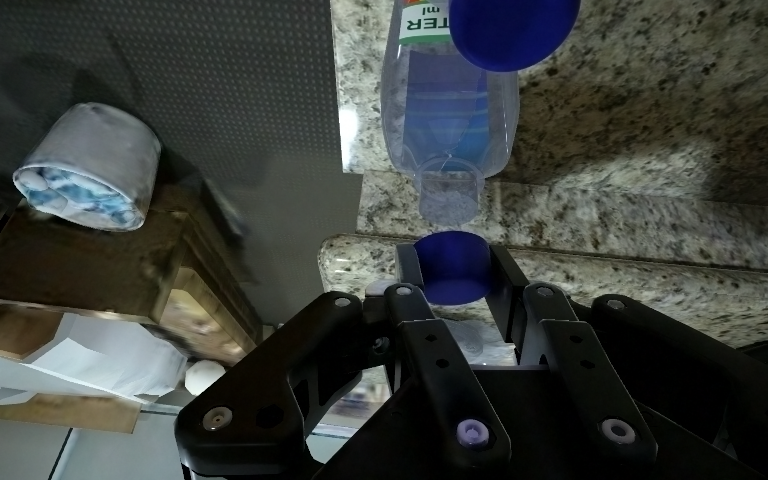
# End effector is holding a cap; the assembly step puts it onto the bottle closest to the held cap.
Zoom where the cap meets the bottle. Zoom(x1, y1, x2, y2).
zoom(350, 150, 550, 350)
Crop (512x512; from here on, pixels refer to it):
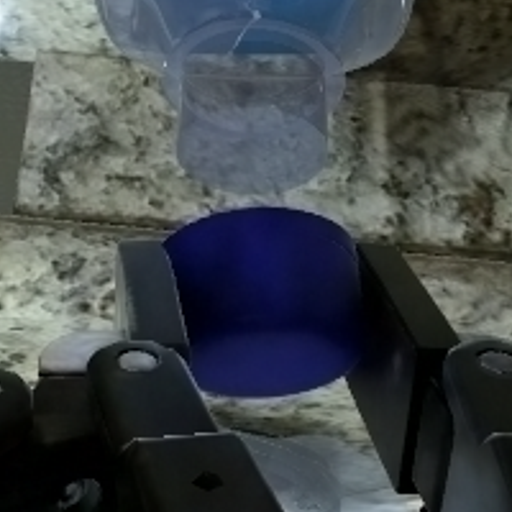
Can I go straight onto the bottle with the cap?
Not yet. Tilt the cap's back end 5.2° to the left, pivoting on its leading end. Move the cap 0.7 mm to the left and 2.5 mm further from the camera. Then push it straight on.
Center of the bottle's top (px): [251, 153]
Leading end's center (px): [253, 257]
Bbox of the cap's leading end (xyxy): [154, 204, 354, 303]
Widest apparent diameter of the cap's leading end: 201 px
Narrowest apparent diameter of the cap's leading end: 98 px
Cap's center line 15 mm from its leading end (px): [261, 345]
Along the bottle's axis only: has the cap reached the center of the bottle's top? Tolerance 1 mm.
No
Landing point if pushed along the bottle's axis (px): [255, 145]
